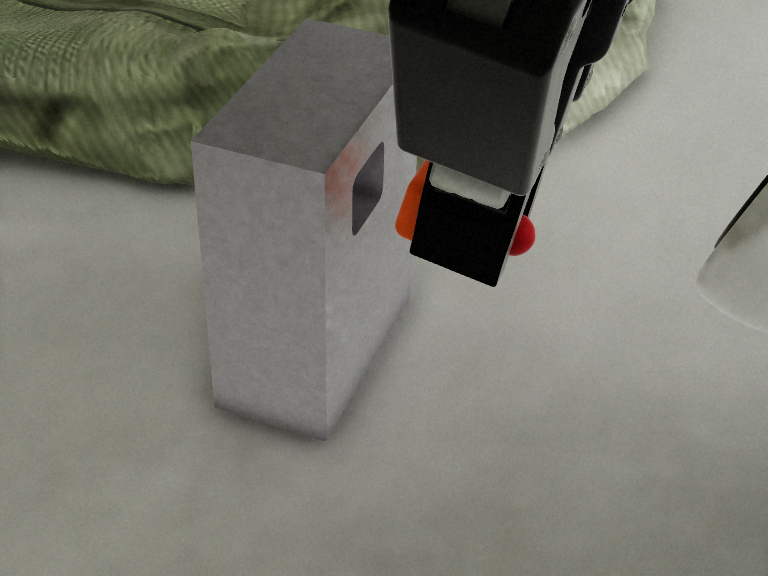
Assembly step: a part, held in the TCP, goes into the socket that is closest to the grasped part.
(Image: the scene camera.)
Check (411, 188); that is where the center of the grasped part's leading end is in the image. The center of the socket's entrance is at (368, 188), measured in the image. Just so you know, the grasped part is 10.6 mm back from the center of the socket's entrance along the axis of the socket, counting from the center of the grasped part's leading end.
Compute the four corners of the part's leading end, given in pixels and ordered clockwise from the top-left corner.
(433, 143), (415, 193), (389, 233), (406, 183)
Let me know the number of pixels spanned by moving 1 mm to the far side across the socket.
1.3
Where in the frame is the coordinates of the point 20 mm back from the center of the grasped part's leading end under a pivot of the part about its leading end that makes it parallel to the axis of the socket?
(493, 208)
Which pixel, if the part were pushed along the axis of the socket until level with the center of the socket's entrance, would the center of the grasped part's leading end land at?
(368, 177)
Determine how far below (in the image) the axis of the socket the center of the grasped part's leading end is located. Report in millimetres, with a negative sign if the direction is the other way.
-2
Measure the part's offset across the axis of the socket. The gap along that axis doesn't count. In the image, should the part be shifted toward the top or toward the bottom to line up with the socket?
Toward the bottom
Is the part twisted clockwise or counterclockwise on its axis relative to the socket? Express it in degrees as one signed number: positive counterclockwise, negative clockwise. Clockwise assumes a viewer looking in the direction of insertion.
-1.4
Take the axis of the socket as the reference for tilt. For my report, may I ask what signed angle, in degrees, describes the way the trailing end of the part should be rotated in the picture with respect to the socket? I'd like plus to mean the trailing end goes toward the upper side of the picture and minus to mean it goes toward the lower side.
+10.5°
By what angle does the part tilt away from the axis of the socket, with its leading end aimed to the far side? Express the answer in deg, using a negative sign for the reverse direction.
-8.5
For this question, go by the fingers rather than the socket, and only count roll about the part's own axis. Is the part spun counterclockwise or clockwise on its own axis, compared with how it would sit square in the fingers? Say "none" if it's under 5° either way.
none
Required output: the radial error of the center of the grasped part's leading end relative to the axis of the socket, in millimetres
3 mm
